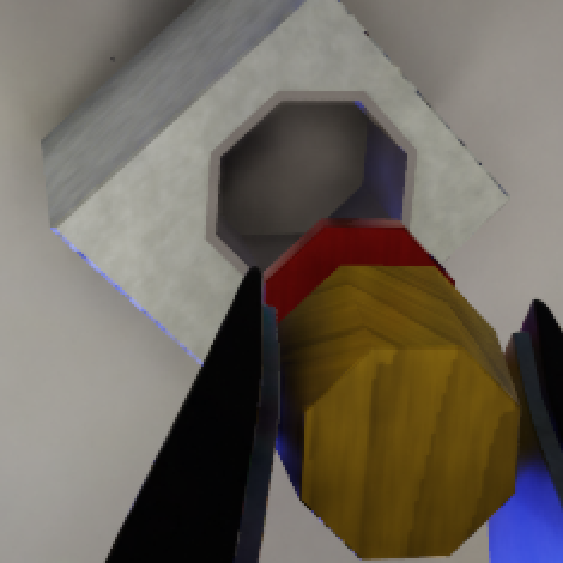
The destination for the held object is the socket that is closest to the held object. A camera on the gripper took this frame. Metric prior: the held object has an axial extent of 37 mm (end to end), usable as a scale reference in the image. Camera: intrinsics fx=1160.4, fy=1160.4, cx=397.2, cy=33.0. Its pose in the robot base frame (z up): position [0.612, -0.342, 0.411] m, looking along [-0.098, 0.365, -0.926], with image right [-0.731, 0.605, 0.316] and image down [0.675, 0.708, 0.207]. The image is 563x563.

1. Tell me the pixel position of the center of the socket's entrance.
(313, 193)
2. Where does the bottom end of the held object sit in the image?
(355, 309)
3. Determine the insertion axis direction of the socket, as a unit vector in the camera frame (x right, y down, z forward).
[-0.32, -0.21, 0.93]
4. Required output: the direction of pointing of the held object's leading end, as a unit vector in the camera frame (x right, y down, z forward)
[-0.16, -0.09, 0.98]
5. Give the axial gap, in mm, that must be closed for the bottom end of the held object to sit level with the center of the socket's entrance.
33.3 mm
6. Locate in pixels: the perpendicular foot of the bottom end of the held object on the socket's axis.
(386, 291)
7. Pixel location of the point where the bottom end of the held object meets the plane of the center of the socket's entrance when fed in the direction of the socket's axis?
(288, 208)
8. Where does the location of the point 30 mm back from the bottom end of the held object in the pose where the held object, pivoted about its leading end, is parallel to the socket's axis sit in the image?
(449, 452)
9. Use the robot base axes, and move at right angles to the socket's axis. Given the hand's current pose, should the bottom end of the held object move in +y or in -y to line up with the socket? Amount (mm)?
+y, 1.0 mm
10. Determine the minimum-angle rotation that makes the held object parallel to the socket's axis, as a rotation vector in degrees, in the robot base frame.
[-11, -2, 0]
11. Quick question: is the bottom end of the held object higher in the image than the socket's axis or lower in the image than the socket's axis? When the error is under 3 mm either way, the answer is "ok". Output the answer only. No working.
ok
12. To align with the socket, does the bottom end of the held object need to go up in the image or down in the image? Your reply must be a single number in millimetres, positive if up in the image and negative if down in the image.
1.7
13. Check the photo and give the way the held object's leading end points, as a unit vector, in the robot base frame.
[-0.04, 0.20, -0.98]
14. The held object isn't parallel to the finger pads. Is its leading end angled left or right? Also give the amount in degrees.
Right, 0.4°
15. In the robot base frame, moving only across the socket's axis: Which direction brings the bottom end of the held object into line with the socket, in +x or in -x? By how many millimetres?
-x, 4.0 mm
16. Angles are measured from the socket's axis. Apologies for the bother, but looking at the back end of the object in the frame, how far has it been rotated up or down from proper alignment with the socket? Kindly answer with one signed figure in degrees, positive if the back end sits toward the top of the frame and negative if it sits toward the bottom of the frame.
+7.4°
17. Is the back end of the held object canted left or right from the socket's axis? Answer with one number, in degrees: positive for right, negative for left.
-8.9
